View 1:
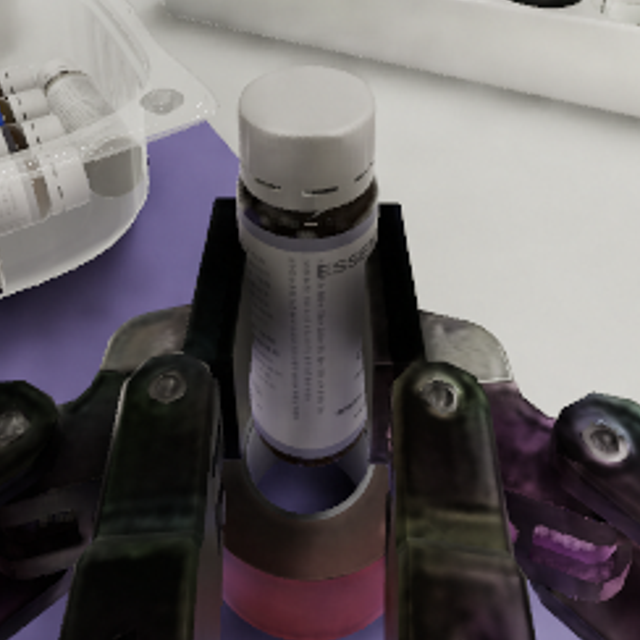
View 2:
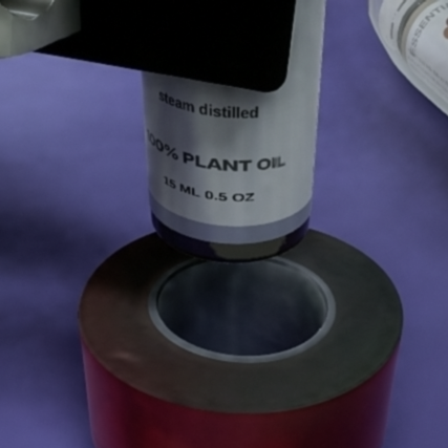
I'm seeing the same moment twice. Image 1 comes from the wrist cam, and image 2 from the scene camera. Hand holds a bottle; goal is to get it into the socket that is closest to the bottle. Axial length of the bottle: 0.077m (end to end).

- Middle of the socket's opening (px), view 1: [308, 449]
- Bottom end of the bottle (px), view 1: [309, 414]
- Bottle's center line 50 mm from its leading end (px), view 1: [307, 230]
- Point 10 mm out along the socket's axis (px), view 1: [308, 420]
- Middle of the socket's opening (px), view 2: [242, 303]
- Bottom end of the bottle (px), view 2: [231, 224]
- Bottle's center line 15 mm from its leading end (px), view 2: [231, 130]
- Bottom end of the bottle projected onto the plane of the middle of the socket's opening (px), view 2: [231, 302]
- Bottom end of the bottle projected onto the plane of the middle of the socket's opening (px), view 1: [309, 456]
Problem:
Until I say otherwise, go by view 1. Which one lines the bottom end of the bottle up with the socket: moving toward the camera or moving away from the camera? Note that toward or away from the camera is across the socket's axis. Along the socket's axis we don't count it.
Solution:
Away
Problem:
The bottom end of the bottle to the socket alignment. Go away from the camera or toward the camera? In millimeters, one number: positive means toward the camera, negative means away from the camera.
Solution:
-1.7
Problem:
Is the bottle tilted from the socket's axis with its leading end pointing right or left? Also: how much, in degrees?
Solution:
Right, 1°
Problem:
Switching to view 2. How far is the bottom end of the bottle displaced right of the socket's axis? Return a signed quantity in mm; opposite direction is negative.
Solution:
-1.7
